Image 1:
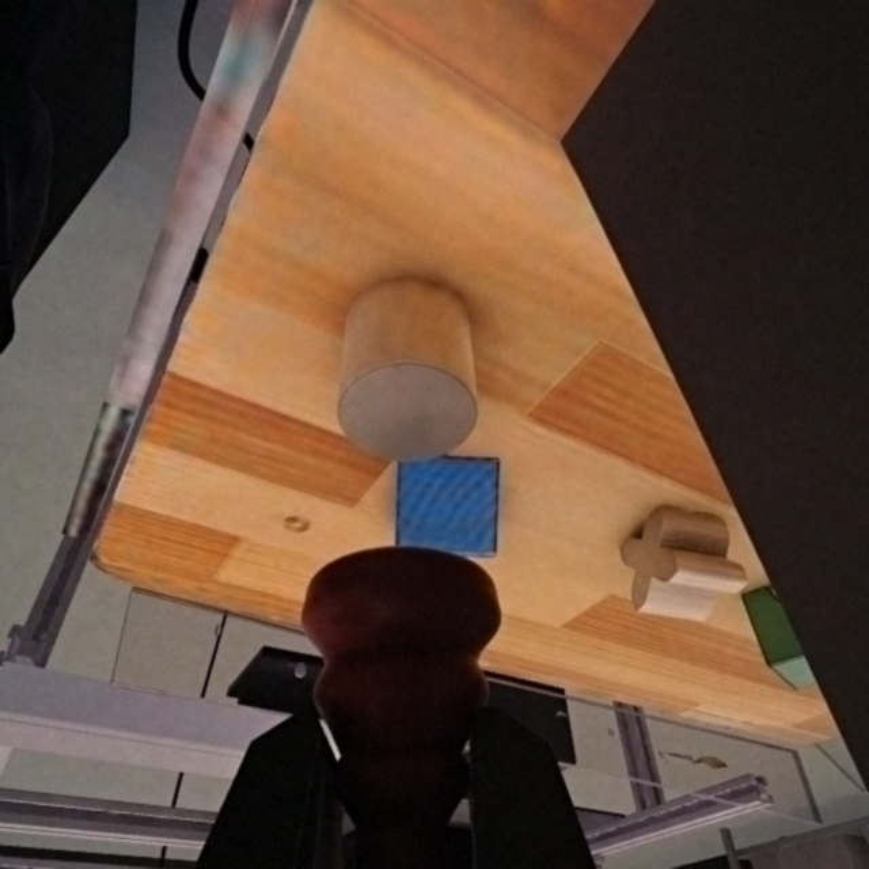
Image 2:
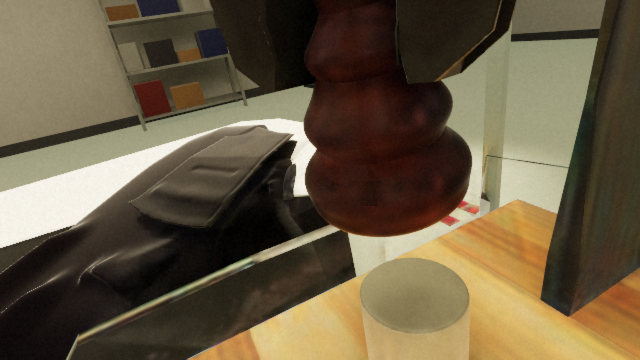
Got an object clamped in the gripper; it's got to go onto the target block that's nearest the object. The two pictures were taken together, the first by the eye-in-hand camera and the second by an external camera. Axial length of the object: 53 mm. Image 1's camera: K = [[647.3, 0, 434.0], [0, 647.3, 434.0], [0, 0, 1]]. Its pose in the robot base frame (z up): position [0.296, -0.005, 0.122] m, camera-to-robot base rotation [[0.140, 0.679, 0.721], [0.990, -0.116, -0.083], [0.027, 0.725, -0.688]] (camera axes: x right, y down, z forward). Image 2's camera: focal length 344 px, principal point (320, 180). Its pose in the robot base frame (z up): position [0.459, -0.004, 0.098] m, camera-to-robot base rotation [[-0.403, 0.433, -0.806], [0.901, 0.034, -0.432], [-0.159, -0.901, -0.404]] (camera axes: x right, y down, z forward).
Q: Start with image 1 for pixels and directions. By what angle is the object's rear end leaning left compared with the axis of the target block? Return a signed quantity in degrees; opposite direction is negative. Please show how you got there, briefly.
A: Leading end at (402, 576)
30 mm back along its center line: (401, 766)
If it were straight, that would be at (400, 759)
The difference has a component of 0.9 px right
At about 6.85 px/mm, that's 0.9 / 6.85 = 0.1 mm
Its rear end leans asin(0.1 / 30) = 0° that way
Answer: 0
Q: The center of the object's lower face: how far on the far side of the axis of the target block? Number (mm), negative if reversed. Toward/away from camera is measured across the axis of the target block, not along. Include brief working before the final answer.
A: Image 1: leading end at (402, 576), target block at (407, 418)
Image 2: leading end at (388, 194), target block at (412, 289)
Let g be the gap along the axis, d the offset away from image 1's camera, and s the offset to the right in image 1
s ≈ -0.9 mm
In image 1 it looks 27.7 mm out along the axis: 0.71 g + 0.71 d = 27.7
In image 2 it looks 19.6 mm out along the axis: 0.74 g - 0.62 d - 0.27 s = 19.6
Solving: g = 32.0 mm, d = 7.0 mm
Answer: 7.0
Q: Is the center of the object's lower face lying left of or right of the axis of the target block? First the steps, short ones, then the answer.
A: Leading end at (402, 576), target block at (407, 418)
Gap along the axis ≈ 32.2 mm
Pushed straight on, it lands at (403, 441)
Its miss has a component of 4.6 px left
Scale that way ≈ 4.87 px/mm
Offset = 4.6 / 4.87 = 0.9 mm
Answer: left
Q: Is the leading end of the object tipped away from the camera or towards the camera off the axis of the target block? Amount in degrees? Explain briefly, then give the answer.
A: If it were straight, the object would be seen about 59° from end-on
It's seen about 68° from end-on
Its rear end leans 68 - 59 = 9° away from the camera, so its leading end points towards the camera
Answer: 9 degrees towards
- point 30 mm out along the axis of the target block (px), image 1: (407, 543)
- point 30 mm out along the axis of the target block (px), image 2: (405, 189)
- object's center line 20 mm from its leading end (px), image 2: (374, 109)
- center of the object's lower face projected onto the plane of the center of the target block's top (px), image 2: (398, 305)
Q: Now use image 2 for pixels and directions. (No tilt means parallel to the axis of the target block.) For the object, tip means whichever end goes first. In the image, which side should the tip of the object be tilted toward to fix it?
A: Left
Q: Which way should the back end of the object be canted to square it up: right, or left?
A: It should be canted right.
